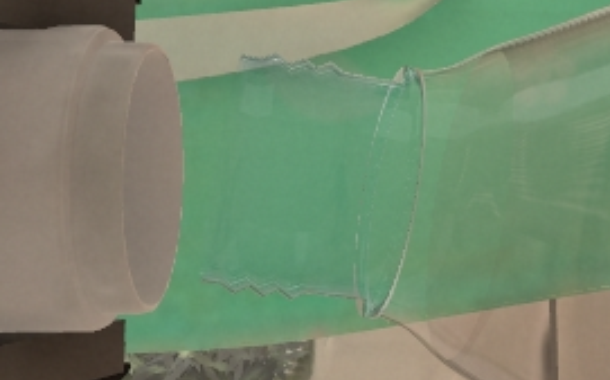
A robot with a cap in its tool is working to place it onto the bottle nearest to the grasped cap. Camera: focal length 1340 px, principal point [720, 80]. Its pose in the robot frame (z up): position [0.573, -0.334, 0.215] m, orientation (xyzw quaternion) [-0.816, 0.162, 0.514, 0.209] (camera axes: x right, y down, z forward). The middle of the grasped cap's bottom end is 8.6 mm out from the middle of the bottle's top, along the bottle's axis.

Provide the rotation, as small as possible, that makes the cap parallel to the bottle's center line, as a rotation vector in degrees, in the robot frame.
[-2, 16, 0]
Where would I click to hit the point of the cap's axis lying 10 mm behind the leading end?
[55, 177]
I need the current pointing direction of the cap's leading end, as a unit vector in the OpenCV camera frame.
[0.98, 0.00, 0.18]
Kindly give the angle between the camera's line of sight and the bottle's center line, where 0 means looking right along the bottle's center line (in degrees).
86 degrees
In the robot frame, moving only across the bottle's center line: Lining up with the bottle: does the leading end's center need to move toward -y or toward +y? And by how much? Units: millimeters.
+y, 1.9 mm
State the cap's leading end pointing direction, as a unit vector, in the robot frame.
[0.27, 0.04, -0.96]
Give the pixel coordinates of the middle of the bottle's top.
[241, 169]
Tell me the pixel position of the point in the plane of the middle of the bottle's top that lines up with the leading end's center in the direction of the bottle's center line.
[238, 188]
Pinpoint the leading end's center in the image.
[155, 176]
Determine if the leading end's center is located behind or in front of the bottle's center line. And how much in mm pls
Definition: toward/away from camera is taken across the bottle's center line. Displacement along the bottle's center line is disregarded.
Can't tell exactly from this view: somewhere between 5.0 mm in front and 10.0 mm behind. A closer look or another angle would help.
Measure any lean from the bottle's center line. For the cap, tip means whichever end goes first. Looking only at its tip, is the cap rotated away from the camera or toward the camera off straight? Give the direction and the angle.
Toward the camera, 13°
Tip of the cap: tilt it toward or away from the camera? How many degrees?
Away, 13°
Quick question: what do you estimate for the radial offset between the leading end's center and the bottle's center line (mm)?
2.0 mm
